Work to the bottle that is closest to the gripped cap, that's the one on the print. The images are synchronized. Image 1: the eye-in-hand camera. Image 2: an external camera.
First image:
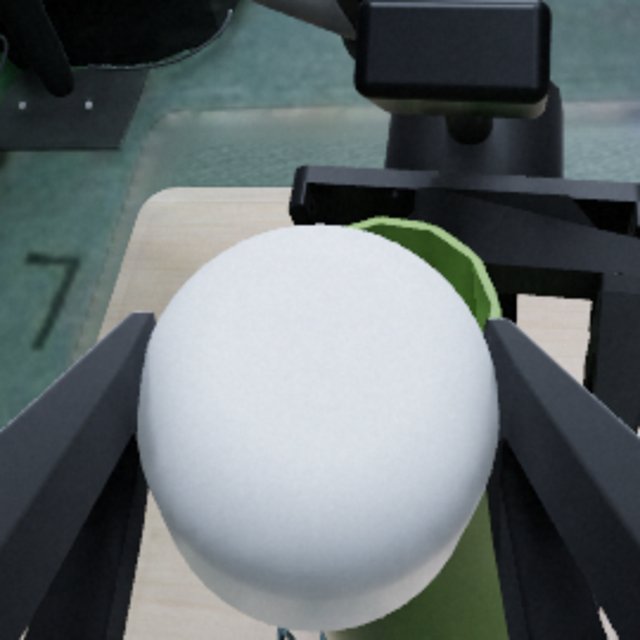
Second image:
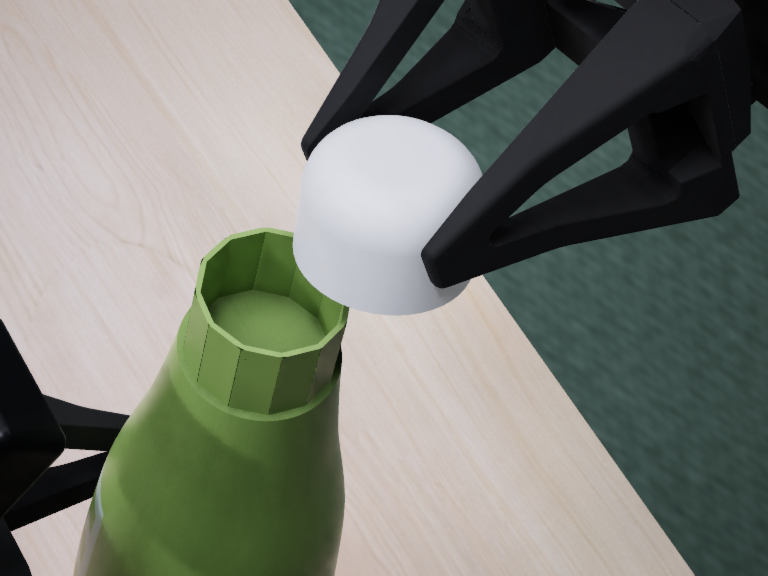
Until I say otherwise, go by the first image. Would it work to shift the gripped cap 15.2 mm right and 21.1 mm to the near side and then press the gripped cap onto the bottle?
No. That move goes the wrong way. Tilt the gripped cap's upper end 10° left and 8° to the far side, pivoting on its lower end. Move the gripped cap 15.2 mm right and 21.1 mm to the far side. Then slide it straight on.
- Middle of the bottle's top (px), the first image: [381, 312]
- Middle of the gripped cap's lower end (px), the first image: [315, 446]
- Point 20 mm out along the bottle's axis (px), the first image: [365, 242]
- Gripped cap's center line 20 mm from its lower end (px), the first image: [319, 392]
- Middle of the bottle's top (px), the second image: [274, 290]
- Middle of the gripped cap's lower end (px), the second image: [383, 253]
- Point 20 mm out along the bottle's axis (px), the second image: [286, 240]
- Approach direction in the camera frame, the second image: [-0.18, 0.58, 0.80]
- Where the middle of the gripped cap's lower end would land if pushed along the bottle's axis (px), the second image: [377, 274]
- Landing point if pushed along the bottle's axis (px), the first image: [326, 471]
